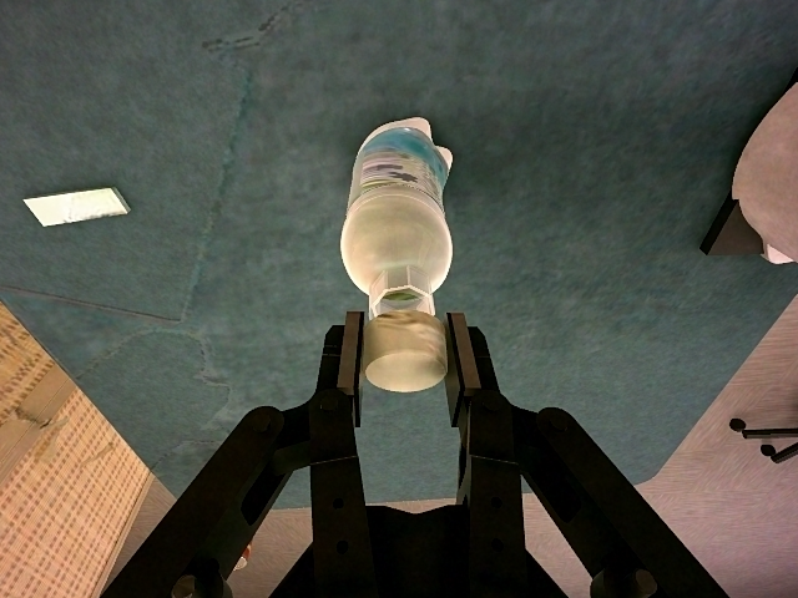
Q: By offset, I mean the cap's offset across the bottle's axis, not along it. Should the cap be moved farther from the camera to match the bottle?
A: No

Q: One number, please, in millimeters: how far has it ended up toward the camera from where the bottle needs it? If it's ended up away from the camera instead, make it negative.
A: -2.9 mm

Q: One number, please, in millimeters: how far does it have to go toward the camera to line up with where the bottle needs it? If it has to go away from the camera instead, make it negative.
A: +2.9 mm

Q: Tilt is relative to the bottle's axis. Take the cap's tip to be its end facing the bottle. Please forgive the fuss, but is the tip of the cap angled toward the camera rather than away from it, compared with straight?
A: Yes
